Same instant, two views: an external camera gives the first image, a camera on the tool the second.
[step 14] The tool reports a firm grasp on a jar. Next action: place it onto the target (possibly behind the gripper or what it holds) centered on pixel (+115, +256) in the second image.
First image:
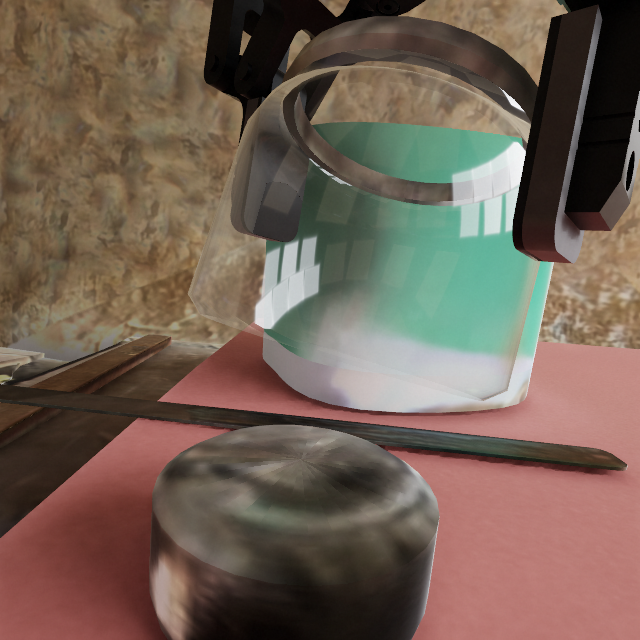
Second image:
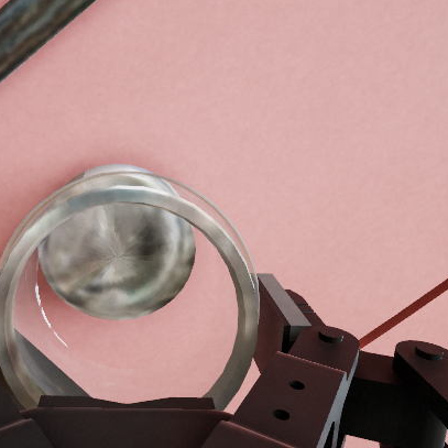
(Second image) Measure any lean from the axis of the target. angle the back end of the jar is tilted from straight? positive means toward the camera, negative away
+18°
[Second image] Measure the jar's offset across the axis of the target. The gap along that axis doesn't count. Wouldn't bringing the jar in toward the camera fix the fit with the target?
No
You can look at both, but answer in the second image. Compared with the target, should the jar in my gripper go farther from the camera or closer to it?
It should go farther from the camera.
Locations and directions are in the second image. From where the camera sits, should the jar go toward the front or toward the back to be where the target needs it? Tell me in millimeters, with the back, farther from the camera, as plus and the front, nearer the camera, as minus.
+3.8 mm
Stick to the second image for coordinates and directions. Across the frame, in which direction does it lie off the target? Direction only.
right
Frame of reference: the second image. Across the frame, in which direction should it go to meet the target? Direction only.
left
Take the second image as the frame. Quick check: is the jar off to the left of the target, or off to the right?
It's off to the right.
